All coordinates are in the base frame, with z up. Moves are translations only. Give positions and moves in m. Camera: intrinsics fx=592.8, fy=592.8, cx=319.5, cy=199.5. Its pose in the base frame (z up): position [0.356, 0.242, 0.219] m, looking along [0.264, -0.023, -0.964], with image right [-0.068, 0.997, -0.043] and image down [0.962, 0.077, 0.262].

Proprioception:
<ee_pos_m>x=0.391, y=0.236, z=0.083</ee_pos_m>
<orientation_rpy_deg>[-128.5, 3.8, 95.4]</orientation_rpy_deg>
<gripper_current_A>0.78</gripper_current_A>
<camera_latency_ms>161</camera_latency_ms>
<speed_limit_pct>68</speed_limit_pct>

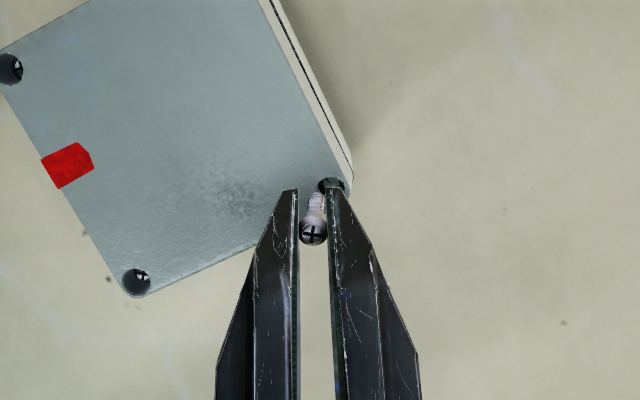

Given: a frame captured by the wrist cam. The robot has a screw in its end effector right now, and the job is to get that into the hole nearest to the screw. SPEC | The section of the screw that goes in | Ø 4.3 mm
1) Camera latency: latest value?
161 ms
